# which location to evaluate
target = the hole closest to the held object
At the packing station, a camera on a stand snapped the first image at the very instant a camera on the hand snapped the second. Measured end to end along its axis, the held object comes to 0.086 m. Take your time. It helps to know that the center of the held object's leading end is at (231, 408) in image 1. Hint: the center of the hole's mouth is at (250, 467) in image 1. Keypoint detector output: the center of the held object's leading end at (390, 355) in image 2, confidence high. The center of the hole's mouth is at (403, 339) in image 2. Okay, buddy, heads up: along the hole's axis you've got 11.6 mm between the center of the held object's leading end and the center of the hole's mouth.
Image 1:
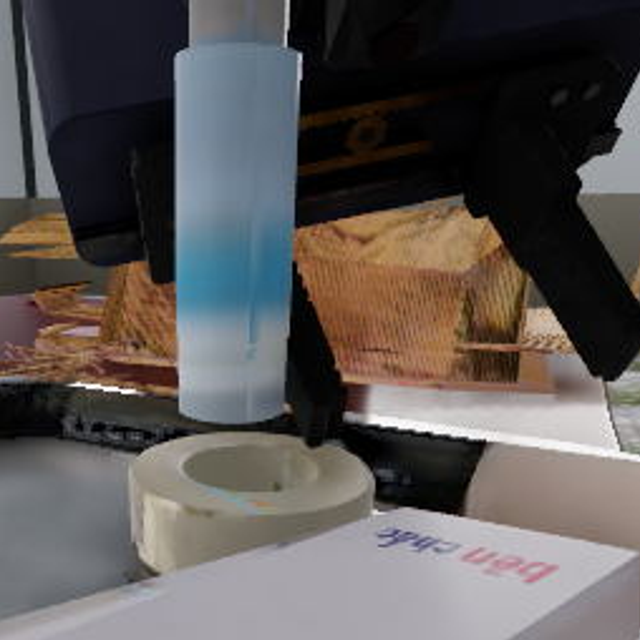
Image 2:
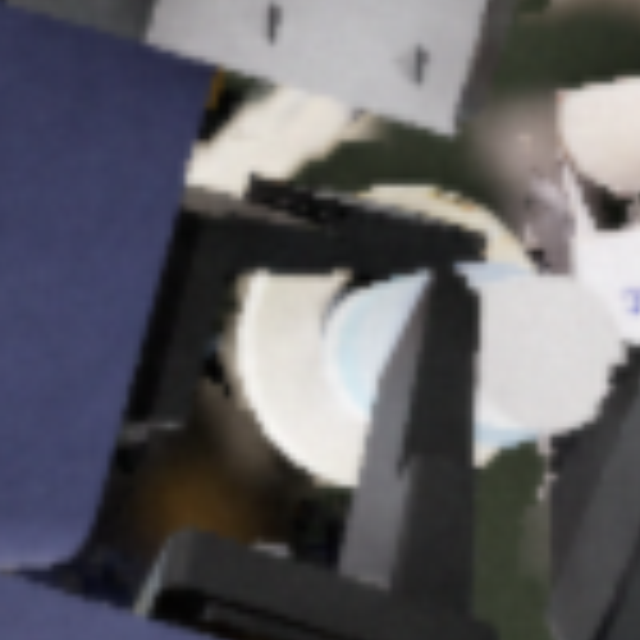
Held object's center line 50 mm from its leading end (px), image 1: (236, 138)
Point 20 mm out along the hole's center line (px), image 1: (252, 371)
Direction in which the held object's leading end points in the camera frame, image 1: [0.00, 0.94, 0.33]
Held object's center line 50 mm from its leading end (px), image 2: (468, 353)
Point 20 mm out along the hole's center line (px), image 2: (431, 339)
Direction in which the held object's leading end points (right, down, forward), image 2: [-0.29, -0.01, 0.96]
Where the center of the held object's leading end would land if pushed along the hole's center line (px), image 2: (375, 354)
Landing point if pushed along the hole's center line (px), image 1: (230, 461)
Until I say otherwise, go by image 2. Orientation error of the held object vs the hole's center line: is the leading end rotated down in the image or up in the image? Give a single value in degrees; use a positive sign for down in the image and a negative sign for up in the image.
0
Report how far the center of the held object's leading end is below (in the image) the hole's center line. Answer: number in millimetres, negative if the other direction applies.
2.4
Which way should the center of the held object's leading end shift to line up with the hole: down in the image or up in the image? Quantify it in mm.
Up, 2.4 mm
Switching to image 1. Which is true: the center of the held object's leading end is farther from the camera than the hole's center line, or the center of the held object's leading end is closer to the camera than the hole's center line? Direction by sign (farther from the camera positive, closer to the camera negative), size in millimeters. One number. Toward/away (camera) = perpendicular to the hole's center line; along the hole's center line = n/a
3.0
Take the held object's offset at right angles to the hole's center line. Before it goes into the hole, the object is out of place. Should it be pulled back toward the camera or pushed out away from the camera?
Pulled back
